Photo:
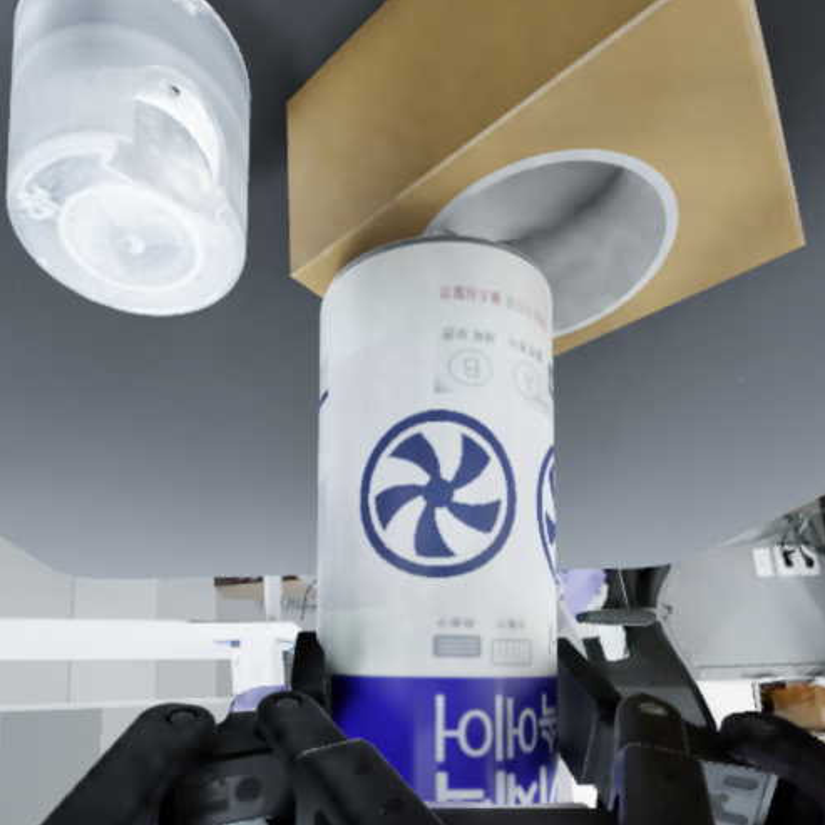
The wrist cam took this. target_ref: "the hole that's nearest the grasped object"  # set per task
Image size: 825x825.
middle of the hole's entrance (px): [536, 267]
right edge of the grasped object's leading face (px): [547, 292]
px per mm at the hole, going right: 4.0
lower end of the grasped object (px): [433, 307]
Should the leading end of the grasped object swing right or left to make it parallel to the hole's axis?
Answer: left
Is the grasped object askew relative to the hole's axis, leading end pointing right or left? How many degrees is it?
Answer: right, 4 deg
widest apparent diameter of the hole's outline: 259 px
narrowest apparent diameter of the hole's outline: 163 px
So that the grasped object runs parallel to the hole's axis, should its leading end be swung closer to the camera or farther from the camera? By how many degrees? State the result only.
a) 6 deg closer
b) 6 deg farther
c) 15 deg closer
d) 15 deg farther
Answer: b
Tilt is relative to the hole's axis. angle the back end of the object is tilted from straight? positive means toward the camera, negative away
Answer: -6°
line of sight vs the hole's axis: 52 deg
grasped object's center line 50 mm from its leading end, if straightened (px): [445, 482]
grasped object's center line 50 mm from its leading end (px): [433, 490]
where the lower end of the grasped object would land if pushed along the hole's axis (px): [431, 277]
